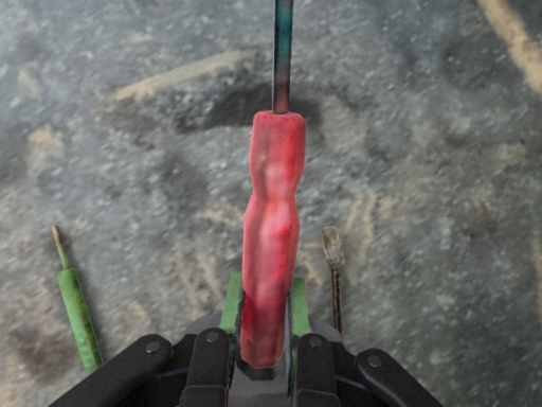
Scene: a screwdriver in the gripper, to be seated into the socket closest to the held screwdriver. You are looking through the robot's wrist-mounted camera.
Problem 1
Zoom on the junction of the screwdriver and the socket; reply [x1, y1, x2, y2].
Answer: [150, 167, 390, 407]
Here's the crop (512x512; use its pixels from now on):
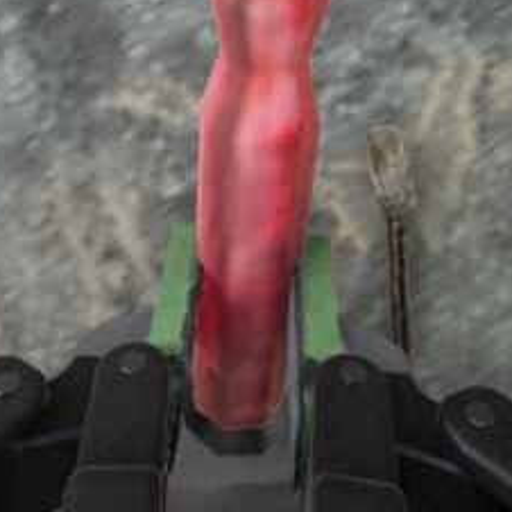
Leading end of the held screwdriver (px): (238, 392)
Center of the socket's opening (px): (234, 404)
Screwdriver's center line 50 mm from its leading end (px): (248, 235)
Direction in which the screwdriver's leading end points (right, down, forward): [-0.06, 0.90, 0.44]
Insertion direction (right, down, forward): [-0.19, 0.85, 0.49]
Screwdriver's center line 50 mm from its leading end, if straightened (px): (279, 249)
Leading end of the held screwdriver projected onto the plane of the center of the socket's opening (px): (224, 438)
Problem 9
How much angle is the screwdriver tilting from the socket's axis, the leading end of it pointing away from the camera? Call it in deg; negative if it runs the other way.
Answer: -2
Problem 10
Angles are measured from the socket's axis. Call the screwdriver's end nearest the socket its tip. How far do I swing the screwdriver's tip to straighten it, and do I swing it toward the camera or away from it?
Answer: 2°, away from the camera
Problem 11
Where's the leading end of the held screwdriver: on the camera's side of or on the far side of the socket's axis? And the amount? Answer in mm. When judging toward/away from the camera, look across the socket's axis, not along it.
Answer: Camera's side, 10 mm
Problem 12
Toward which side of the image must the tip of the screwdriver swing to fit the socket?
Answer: Left
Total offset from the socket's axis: 10 mm
